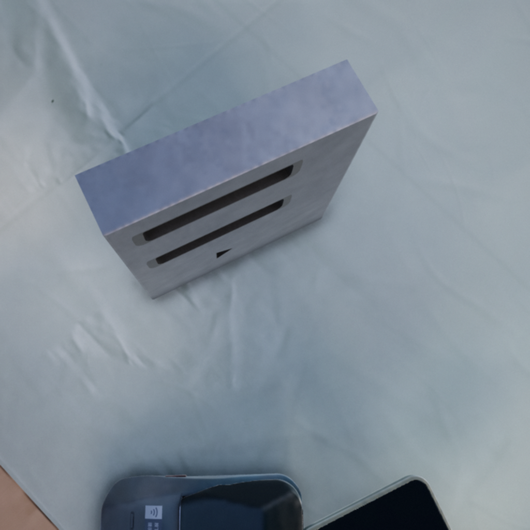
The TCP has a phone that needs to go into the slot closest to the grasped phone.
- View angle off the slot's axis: 74.1°
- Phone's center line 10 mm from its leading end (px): (366, 519)
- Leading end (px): (358, 501)
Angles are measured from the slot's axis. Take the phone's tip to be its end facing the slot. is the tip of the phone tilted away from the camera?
yes
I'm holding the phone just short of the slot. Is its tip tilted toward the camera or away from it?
Away from the camera.
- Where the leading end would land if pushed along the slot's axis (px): (219, 233)
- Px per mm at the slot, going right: 1.7
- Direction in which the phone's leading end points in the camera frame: [-0.41, -0.88, 0.23]
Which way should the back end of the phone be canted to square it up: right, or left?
It should be canted right.
